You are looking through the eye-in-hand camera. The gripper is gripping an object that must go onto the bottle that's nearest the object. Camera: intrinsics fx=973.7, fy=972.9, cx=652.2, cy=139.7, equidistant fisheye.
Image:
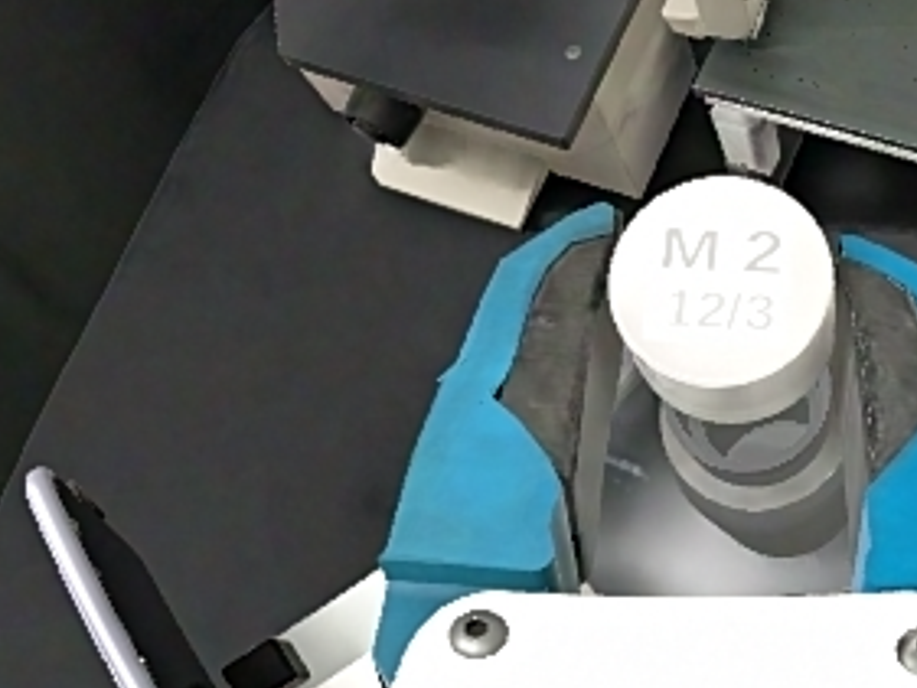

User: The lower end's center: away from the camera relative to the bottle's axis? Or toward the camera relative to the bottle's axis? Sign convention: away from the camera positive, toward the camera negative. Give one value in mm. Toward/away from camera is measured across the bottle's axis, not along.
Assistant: +11.3
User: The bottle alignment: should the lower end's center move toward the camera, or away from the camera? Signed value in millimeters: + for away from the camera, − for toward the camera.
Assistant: -11.3
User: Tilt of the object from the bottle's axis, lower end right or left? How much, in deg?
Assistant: left, 0.7°
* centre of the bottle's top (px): (745, 388)
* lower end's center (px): (733, 322)
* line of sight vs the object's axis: 17.9°
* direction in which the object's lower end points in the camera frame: [0.17, 0.46, 0.87]
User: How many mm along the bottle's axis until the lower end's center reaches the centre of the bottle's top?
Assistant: Can't tell exactly from nearly end-on: roughly 4 to 25 mm. A side view would settle it.
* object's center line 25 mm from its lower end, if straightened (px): (718, 280)
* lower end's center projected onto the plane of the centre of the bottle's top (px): (737, 335)
